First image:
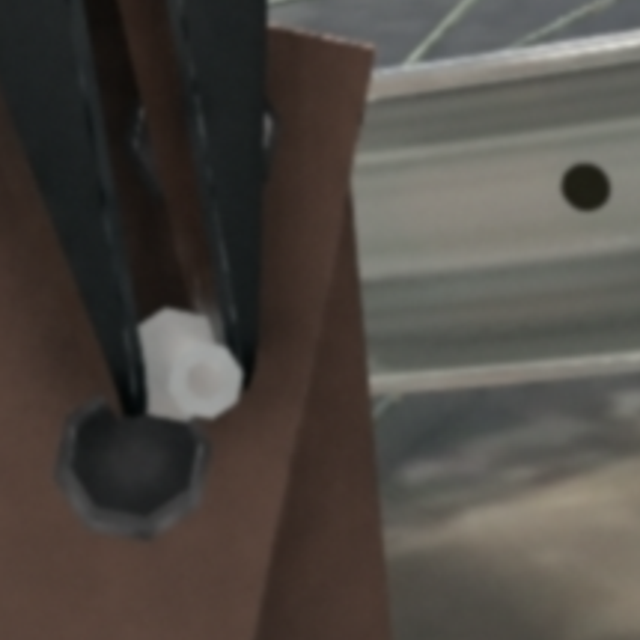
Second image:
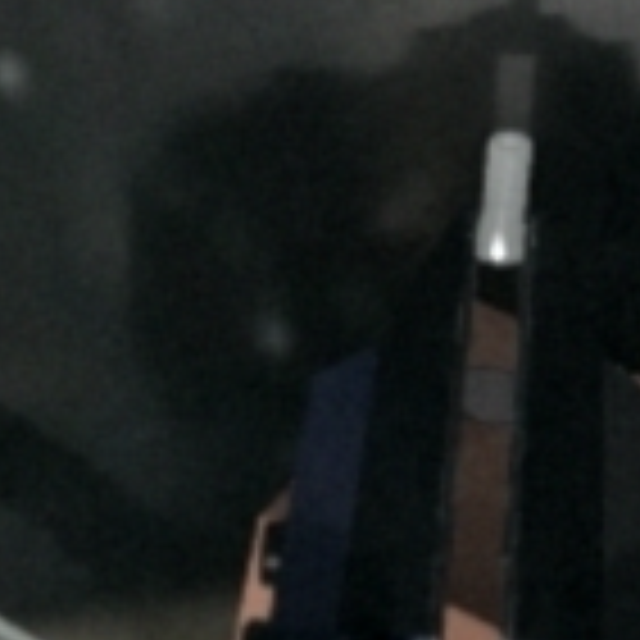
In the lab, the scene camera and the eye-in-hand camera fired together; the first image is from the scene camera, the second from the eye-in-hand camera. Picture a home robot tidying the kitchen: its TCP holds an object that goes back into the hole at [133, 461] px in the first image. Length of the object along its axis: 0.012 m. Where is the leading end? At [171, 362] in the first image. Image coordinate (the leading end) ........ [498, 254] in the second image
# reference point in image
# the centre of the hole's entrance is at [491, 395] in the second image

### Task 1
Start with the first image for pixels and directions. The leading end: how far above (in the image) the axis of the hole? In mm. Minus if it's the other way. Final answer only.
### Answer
7.6

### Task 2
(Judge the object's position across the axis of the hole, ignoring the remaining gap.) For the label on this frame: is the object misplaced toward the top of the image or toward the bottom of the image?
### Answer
Top

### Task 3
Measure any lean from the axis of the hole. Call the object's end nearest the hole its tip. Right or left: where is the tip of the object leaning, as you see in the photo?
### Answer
left

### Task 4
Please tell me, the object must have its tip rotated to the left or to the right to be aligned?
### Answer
To the right.
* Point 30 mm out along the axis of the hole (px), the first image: [129, 519]
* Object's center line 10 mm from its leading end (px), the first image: [198, 376]
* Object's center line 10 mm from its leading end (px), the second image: [508, 163]
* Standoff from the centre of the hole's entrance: 22.0 mm
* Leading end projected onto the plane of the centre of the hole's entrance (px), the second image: [453, 433]
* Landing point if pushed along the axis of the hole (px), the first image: [167, 343]
